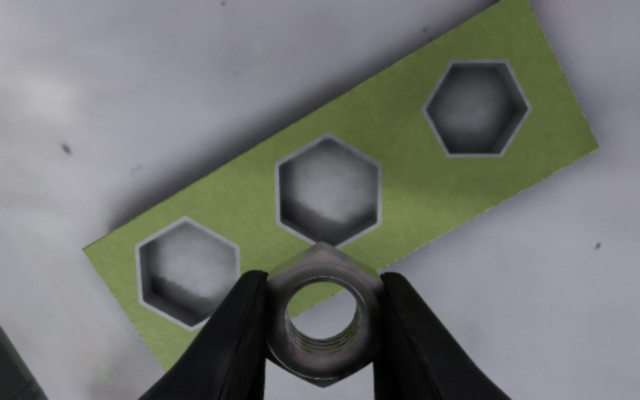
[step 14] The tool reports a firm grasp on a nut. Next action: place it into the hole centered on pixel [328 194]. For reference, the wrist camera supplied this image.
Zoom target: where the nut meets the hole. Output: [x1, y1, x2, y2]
[50, 10, 440, 400]
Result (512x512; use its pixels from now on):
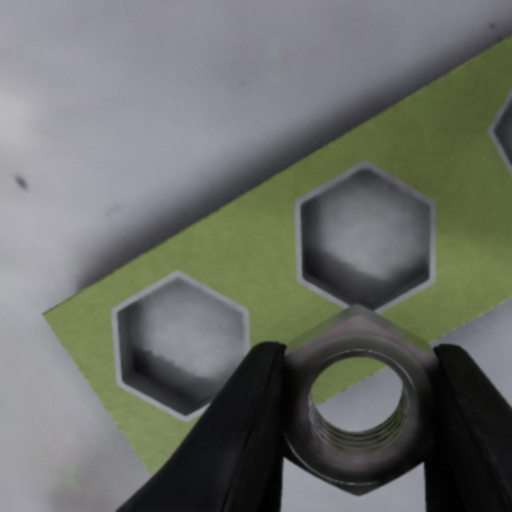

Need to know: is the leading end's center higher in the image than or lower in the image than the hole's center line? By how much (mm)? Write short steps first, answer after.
Leading end at (356, 384), hole at (365, 242)
Gap along the axis ≈ 34.5 mm
Pushed straight in, it lands at (356, 324)
Its miss has a component of 82.7 px toward the bottom of the picture
Scale that way ≈ 4.53 px/mm
Offset = 82.7 / 4.53 = 18.3 mm
Answer: lower, 18.3 mm

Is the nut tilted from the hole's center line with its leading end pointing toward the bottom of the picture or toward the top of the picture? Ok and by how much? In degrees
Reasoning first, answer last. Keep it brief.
Leading end at (356, 384)
10 mm back along its center line: (358, 404)
If it were straight, that would be at (357, 410)
The difference has a component of 5.3 px toward the top of the picture
At about 6.55 px/mm, that's 5.3 / 6.55 = 0.8 mm
Its tail end leans asin(0.8 / 10) = 5° that way, so its leading end points toward the bottom of the picture
Answer: down, 5 degrees

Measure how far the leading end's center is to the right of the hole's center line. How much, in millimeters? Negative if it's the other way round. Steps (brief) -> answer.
Leading end at (356, 384), hole at (365, 242)
Gap along the axis ≈ 34.5 mm
Pushed straight in, it lands at (356, 324)
Its miss has a component of 9.0 px left
Scale that way ≈ 4.63 px/mm
Offset = 9.0 / 4.63 = 1.9 mm
Answer: -1.9

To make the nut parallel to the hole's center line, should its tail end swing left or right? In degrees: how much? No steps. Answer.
left, 1 degree

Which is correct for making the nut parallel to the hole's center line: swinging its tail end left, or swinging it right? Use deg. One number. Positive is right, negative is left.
-1
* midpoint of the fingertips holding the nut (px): (357, 383)
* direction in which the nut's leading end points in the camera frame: [-0.01, -0.07, 1.00]
